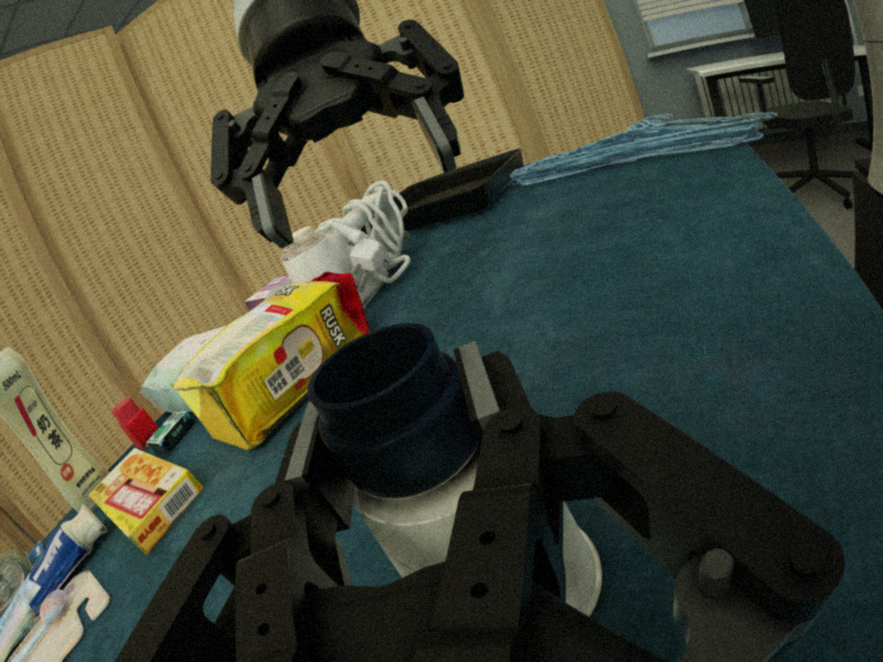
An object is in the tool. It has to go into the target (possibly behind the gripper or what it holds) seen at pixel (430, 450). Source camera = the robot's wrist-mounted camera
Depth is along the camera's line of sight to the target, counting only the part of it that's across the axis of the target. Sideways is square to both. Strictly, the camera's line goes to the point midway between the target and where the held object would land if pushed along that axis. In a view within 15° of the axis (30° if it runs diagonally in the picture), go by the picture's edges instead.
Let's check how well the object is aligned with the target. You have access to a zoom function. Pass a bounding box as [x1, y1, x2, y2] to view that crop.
[230, 300, 560, 630]
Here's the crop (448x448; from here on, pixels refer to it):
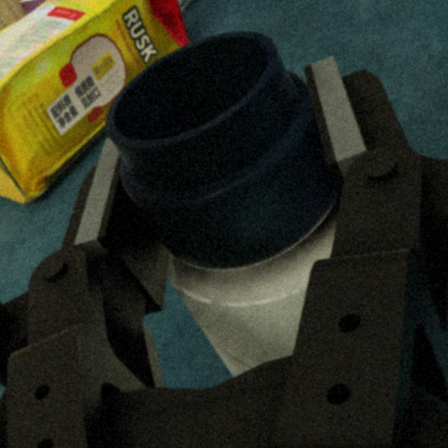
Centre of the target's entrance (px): [271, 204]
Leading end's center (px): [251, 198]
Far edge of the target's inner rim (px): [238, 148]
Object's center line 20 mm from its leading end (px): [212, 128]
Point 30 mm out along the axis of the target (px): [208, 93]
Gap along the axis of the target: 0.19 cm
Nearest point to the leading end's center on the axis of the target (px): [268, 197]
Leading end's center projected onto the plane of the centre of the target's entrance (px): [255, 204]

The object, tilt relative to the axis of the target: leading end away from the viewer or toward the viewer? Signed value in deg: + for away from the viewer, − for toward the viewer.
1

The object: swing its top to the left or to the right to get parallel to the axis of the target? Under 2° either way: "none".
none

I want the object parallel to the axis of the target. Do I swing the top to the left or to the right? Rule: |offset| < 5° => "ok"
ok

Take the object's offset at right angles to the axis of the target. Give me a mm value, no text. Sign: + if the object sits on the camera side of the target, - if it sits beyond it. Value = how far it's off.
-2.6

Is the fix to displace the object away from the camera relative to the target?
No
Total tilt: 2°
